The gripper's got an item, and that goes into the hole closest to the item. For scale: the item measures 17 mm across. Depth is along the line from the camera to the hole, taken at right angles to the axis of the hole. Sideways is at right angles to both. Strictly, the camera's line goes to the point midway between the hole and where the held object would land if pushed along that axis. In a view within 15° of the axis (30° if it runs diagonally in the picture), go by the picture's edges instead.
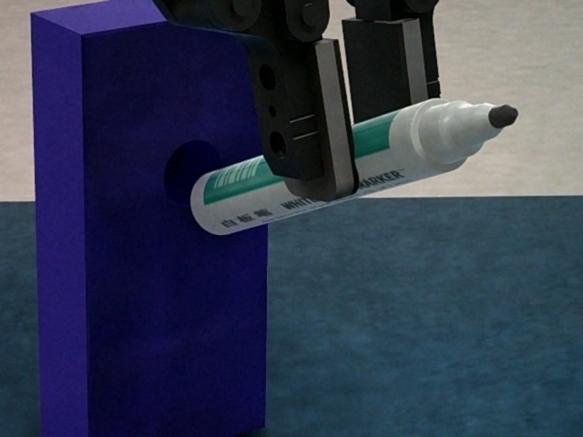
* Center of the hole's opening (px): (192, 173)
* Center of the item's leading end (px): (218, 203)
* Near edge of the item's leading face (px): (190, 193)
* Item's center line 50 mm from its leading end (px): (316, 173)
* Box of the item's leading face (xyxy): [189, 171, 246, 235]
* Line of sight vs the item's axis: 30°
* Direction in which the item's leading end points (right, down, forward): [-0.51, 0.14, 0.85]
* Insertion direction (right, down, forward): [-0.58, -0.29, 0.76]
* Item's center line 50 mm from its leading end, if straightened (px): (330, 260)
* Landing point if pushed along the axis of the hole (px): (193, 190)

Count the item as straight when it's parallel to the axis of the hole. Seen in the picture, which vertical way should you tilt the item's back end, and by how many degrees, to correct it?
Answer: Down, 20°

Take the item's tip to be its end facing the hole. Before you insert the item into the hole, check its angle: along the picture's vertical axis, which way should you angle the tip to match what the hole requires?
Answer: Up

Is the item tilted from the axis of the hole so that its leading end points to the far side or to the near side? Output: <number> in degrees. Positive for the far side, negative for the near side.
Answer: +16

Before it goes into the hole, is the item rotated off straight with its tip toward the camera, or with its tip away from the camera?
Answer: It's rotated with its tip away from the camera.

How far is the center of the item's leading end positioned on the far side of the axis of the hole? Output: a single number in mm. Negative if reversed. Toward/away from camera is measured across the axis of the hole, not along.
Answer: +2.7

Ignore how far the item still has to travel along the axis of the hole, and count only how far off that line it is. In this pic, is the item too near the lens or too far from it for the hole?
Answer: Too far
